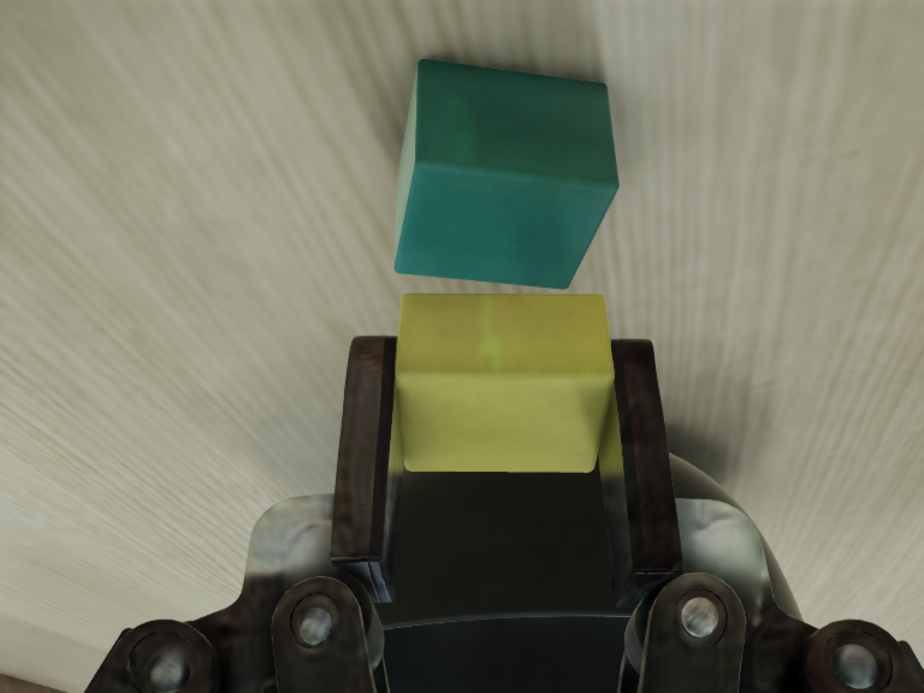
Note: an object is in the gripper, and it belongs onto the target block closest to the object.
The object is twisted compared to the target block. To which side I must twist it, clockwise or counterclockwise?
Clockwise
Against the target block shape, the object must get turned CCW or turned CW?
CW
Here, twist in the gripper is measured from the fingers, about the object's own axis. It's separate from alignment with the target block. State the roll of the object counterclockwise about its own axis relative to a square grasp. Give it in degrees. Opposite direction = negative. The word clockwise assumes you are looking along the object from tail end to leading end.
-1
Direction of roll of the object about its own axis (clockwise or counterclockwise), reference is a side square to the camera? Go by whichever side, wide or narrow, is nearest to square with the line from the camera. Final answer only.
clockwise
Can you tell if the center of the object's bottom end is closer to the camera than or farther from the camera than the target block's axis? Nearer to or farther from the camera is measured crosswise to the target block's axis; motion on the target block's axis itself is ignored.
farther
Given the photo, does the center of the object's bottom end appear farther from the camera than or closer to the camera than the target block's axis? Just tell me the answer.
farther
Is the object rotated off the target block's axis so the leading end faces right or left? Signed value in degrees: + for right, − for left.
0
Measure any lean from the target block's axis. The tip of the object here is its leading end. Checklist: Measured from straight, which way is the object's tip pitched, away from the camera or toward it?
The tip is pitched 8° away from the camera.
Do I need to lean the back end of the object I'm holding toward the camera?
No.
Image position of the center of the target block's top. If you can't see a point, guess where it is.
(499, 234)
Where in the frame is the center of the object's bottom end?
(500, 345)
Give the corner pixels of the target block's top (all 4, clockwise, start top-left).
(414, 162), (623, 187), (568, 292), (392, 275)
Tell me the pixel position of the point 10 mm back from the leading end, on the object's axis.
(501, 393)
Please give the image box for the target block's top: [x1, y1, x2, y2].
[392, 162, 623, 292]
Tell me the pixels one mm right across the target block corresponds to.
5.7
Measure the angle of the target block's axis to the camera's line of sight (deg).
53
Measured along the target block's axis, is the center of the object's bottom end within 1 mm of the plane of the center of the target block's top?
no
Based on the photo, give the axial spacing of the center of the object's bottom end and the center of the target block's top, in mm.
20.3
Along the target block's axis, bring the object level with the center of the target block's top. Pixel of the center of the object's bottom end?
(497, 248)
